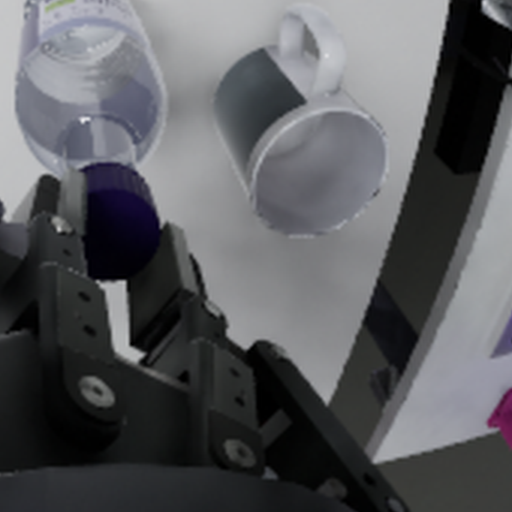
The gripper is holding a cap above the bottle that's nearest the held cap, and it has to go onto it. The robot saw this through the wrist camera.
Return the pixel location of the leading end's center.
(105, 205)
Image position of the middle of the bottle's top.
(98, 152)
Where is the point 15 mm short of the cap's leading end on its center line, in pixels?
(107, 223)
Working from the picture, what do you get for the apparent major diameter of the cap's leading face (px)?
96
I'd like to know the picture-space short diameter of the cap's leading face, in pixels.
87
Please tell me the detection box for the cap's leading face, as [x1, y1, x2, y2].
[57, 160, 152, 247]
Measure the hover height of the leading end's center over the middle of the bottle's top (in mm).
33.9
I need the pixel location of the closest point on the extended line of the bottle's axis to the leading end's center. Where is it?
(106, 206)
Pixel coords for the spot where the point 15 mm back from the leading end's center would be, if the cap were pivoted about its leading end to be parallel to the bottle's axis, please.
(109, 233)
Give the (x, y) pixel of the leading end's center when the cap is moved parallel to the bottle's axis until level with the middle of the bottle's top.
(97, 151)
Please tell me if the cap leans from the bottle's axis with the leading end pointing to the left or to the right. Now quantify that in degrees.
0°
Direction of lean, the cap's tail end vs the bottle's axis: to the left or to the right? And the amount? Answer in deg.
0°
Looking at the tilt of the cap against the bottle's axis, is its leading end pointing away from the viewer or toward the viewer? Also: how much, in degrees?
13° away
